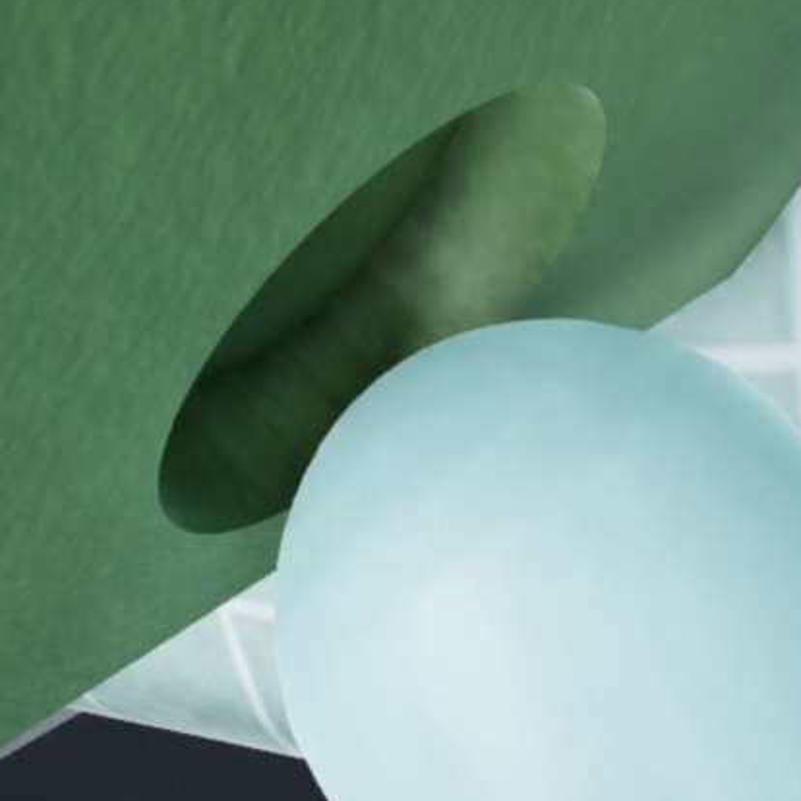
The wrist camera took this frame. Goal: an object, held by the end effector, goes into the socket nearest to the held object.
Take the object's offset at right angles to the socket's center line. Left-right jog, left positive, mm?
-2.8 mm
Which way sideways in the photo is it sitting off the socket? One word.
left
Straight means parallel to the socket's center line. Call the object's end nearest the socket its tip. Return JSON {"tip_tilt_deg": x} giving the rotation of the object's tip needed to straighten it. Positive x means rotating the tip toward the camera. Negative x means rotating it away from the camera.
{"tip_tilt_deg": -3.7}
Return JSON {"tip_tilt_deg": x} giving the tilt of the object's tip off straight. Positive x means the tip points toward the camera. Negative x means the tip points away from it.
{"tip_tilt_deg": 3.7}
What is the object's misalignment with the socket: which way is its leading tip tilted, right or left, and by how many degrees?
Right, 6.1 degrees
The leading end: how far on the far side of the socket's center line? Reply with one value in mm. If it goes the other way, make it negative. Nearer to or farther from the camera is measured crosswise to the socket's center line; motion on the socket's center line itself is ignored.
3.0
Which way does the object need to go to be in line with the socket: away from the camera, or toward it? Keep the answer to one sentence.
It needs to go toward the camera.
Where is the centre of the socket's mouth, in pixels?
(399,324)
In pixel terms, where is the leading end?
(386,382)
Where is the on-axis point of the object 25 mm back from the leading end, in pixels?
(669,746)
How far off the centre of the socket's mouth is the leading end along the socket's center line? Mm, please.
0.9 mm
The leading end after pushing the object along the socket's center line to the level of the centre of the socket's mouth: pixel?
(376,371)
